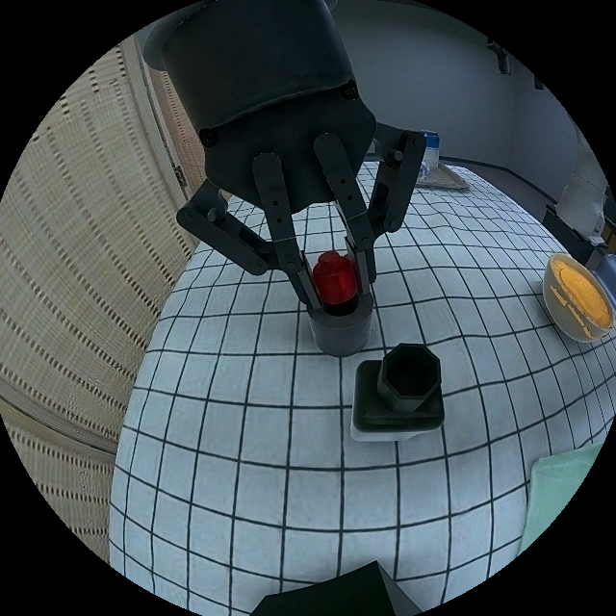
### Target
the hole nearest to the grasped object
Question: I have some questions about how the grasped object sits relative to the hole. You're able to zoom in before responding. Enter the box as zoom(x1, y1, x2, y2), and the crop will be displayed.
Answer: zoom(280, 240, 390, 350)
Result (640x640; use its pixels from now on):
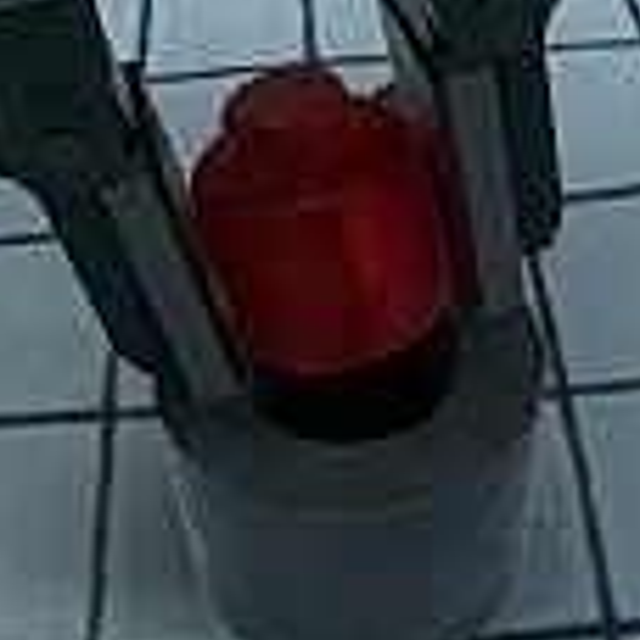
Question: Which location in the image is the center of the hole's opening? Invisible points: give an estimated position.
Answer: (348, 353)
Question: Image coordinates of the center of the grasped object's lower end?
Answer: (342, 298)
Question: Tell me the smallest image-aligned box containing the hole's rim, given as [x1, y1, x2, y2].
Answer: [234, 273, 462, 443]
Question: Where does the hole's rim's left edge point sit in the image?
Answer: (234, 361)
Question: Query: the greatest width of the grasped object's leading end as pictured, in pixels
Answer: 224 px
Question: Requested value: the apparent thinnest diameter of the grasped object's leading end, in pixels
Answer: 134 px
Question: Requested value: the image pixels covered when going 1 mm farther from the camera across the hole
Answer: 5.8
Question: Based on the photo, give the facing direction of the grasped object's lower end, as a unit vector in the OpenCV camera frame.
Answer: [0.31, 0.72, 0.62]
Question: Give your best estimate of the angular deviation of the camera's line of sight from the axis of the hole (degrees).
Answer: 42°
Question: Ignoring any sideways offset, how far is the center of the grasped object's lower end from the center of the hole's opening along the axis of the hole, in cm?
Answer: 0.8 cm
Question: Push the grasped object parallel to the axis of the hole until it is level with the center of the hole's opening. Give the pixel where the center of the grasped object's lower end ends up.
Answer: (345, 338)
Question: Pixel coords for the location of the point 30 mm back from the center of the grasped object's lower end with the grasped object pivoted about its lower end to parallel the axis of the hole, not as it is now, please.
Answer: (326, 109)
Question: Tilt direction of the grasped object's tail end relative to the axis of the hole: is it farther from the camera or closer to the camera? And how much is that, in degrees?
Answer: farther, 8°
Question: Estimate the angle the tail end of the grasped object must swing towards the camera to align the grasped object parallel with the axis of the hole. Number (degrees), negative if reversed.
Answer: +8
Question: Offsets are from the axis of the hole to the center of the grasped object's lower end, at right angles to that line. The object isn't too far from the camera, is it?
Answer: Yes, it is.
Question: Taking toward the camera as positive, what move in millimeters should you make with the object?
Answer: 3 mm
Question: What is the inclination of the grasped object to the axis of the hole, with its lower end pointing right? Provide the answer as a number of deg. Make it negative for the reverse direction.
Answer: +10
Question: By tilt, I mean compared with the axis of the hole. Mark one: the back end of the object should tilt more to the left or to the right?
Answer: right
